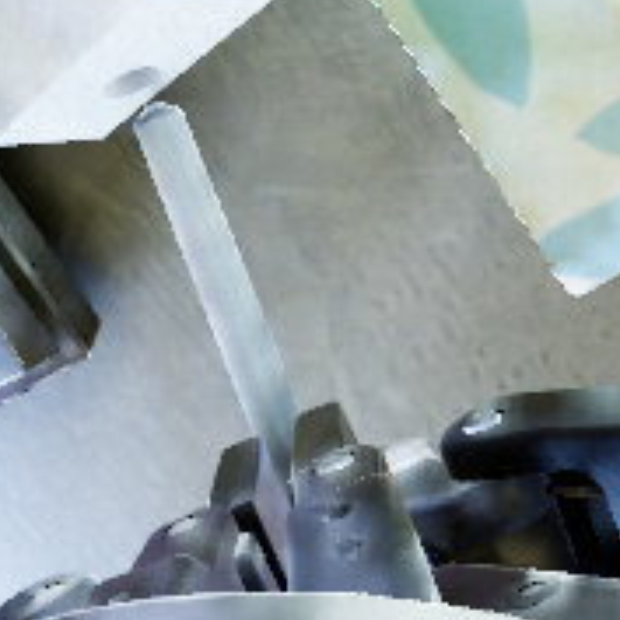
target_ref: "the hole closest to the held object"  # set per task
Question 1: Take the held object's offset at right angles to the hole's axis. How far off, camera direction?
9.0 mm too far from the camera.
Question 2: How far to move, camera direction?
9.0 mm toward the camera.
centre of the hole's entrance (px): [131, 82]
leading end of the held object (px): [152, 105]
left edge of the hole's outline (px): [102, 94]
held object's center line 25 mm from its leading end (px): [205, 239]
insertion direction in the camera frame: [-0.37, -0.91, 0.17]
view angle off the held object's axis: 71°
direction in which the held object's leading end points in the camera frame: [-0.36, -0.92, 0.17]
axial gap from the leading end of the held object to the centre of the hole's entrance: 1.8 mm
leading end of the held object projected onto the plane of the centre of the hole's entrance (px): [148, 96]
